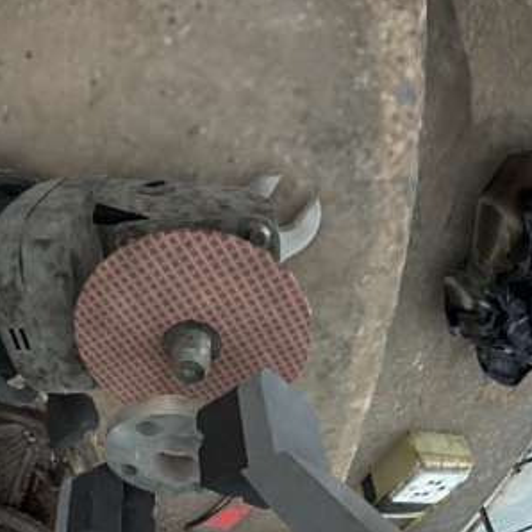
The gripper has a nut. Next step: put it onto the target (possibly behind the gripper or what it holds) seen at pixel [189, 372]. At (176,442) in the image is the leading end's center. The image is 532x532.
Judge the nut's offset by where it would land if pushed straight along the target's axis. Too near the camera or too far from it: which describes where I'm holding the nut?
Too far from it.
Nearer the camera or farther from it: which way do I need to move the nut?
Nearer the camera.
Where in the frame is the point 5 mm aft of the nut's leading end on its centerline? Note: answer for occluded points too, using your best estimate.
(174,461)
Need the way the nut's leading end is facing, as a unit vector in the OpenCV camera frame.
[0.05, -0.55, 0.83]
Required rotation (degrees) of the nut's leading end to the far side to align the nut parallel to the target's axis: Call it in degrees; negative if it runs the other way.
+1
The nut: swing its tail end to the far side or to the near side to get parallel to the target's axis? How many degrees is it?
Near side, 1 degree
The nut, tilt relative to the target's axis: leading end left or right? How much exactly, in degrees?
0 degrees
